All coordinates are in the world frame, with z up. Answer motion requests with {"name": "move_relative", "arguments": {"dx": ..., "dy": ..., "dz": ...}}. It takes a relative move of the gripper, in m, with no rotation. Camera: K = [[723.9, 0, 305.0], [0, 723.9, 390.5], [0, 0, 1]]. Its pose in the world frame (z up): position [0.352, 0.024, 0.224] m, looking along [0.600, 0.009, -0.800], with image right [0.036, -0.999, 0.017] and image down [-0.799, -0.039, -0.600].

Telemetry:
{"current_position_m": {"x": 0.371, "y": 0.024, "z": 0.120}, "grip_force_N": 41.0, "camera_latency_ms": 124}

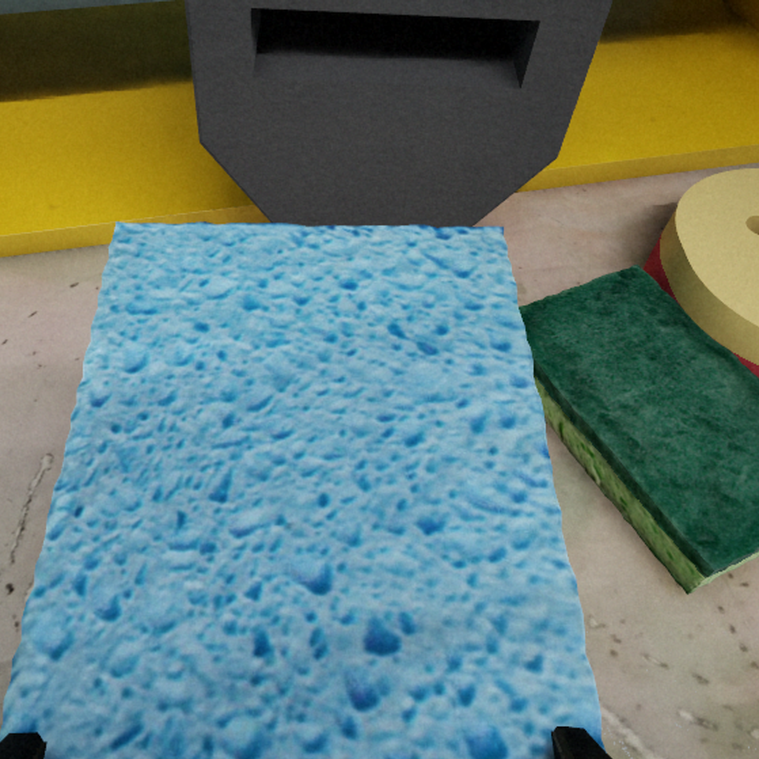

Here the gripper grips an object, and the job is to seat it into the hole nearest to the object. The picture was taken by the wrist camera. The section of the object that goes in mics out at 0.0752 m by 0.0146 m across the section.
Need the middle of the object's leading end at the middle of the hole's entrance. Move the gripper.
{"name": "move_relative", "arguments": {"dx": 0.096, "dy": -0.021, "dz": -0.010}}

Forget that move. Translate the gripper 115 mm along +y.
{"name": "move_relative", "arguments": {"dx": 0.000, "dy": 0.115, "dz": 0.000}}

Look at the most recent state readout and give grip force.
41.0 N
